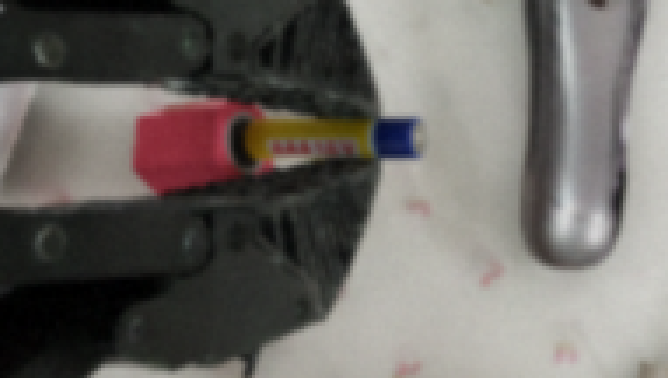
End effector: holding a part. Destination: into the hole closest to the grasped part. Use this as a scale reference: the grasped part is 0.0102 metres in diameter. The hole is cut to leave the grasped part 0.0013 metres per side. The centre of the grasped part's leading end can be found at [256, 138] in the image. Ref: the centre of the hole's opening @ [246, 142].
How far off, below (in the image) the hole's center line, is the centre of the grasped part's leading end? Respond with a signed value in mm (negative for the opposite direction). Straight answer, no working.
-0.6
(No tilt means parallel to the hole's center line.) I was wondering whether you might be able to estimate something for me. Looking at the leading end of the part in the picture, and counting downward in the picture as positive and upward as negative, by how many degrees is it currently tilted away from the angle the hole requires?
-6°
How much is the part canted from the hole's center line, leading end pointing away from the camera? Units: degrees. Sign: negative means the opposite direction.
2
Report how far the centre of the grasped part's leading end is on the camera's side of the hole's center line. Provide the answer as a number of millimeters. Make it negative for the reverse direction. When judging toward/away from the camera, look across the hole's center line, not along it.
-1.6
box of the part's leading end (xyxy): [242, 118, 269, 159]
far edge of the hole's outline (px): [262, 140]
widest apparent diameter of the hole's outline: 52 px
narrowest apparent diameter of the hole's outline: 33 px
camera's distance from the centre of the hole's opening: 22.5 cm
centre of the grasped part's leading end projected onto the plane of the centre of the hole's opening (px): [250, 139]
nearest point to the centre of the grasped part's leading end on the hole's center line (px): [252, 141]
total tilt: 7°
